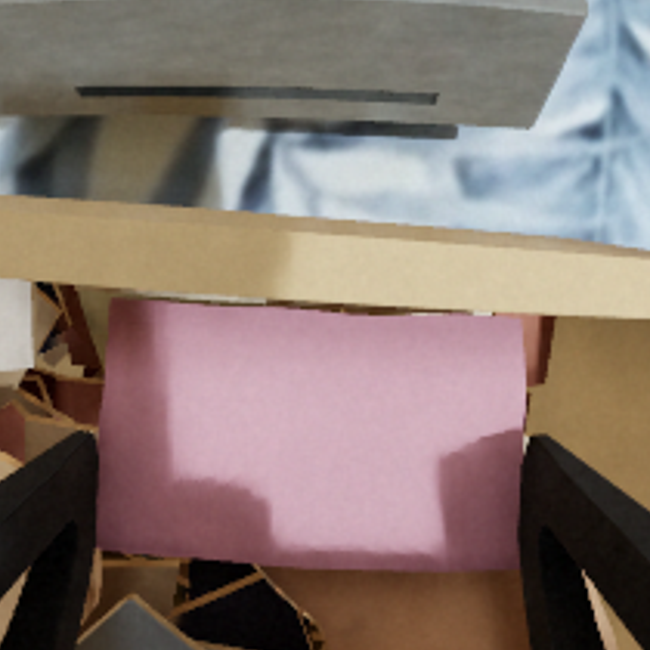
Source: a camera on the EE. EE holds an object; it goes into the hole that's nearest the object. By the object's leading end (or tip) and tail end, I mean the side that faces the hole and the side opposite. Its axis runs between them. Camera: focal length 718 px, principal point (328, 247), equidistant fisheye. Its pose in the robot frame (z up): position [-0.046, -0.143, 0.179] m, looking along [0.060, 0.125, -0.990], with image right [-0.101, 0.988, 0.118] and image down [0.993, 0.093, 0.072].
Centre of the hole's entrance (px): (251, 92)
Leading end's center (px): (315, 308)
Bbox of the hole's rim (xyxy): [73, 86, 438, 105]
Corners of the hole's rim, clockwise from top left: (73, 86), (438, 93), (435, 105), (79, 97)
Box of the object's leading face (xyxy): [110, 297, 521, 316]
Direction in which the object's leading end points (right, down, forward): [0.04, -0.98, 0.20]
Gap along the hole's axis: 42 mm
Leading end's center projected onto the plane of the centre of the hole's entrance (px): (326, 90)
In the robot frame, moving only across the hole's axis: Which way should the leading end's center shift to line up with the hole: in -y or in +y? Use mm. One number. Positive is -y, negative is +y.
14
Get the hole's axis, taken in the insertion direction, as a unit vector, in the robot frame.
[-0.91, 0.00, -0.42]
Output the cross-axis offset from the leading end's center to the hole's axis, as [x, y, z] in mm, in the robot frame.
[1.4, -13.9, -3.1]
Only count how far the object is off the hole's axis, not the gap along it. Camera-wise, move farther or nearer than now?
Farther
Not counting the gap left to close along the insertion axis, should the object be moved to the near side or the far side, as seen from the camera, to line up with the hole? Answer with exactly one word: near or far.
far
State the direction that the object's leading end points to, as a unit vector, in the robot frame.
[-0.96, -0.03, -0.27]
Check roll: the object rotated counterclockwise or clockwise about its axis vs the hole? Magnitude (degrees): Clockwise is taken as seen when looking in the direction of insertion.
1.1° clockwise
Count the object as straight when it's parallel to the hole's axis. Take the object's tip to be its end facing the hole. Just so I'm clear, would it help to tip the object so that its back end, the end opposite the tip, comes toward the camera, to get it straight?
Yes
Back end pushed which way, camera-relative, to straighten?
Toward the camera.
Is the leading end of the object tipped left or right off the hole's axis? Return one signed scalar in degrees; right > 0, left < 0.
-1.0
